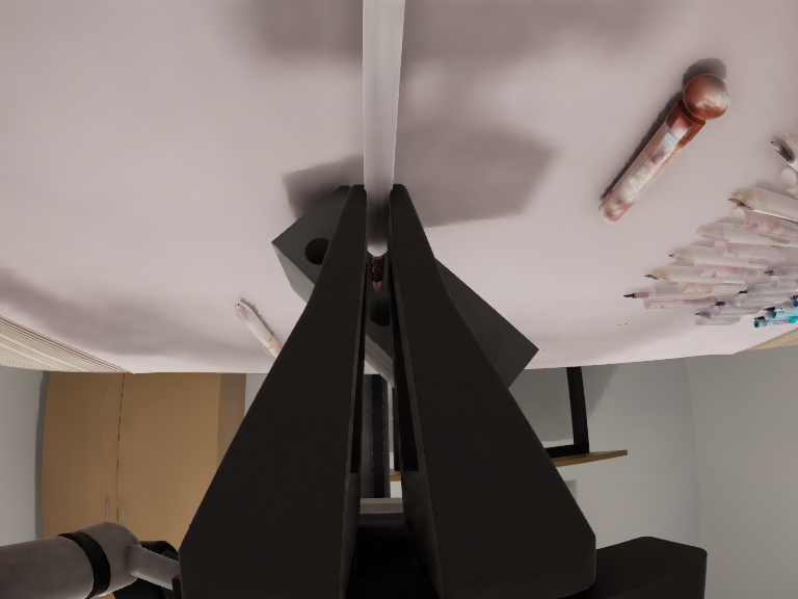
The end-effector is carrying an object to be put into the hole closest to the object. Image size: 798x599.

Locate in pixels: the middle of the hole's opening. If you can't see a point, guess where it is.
(384, 310)
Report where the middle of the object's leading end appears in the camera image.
(376, 290)
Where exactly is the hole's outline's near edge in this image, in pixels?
(383, 326)
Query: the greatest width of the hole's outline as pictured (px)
32 px
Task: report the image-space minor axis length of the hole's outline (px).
30 px
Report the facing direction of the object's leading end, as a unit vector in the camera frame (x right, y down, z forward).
[-0.05, 0.46, 0.88]
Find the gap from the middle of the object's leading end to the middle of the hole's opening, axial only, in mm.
12 mm
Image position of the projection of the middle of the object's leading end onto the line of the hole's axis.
(385, 297)
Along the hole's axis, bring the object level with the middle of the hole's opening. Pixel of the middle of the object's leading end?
(376, 304)
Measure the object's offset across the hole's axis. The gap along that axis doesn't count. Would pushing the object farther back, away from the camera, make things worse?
Yes
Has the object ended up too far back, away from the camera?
Yes
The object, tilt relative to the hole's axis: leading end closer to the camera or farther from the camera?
closer
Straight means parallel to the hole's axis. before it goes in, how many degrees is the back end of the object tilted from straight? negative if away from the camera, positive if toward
-7°
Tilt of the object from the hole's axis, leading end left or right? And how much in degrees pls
right, 1°
